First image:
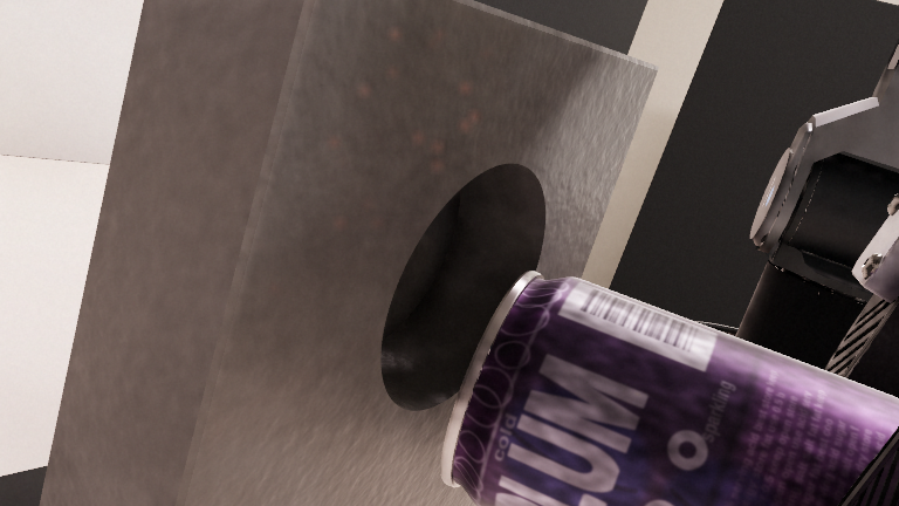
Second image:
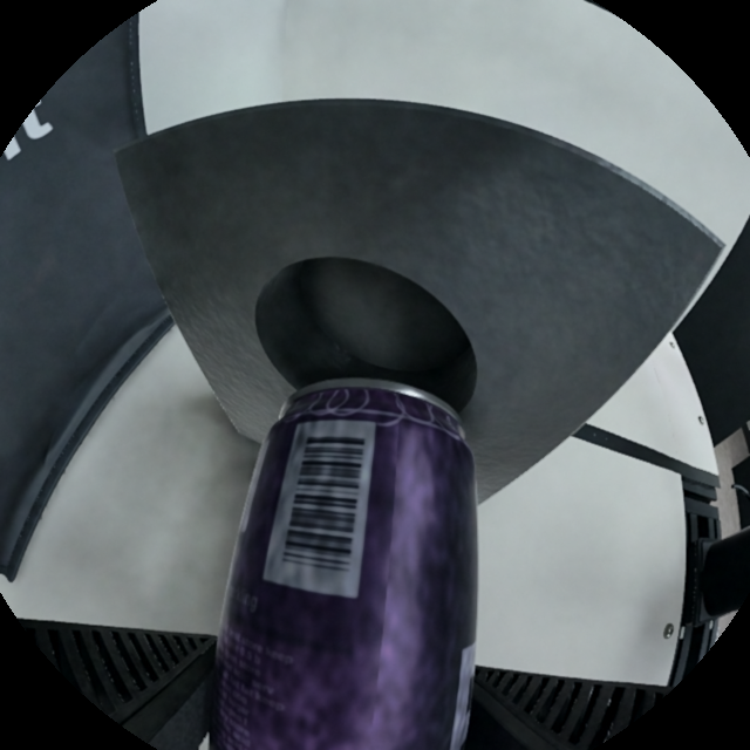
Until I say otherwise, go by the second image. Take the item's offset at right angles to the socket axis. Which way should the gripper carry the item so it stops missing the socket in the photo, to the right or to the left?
It should carry it to the left.
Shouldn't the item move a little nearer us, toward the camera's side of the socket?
Yes
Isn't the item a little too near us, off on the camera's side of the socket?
No
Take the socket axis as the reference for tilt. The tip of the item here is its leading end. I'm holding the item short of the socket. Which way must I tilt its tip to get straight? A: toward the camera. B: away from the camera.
A
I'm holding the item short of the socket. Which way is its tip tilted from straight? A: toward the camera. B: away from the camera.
B
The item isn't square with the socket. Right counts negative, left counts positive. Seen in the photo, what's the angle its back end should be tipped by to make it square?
13°
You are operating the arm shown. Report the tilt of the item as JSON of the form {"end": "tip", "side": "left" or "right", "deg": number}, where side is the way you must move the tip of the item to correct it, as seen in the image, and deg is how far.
{"end": "tip", "side": "right", "deg": 13}
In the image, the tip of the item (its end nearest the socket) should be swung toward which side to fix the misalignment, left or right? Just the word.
right
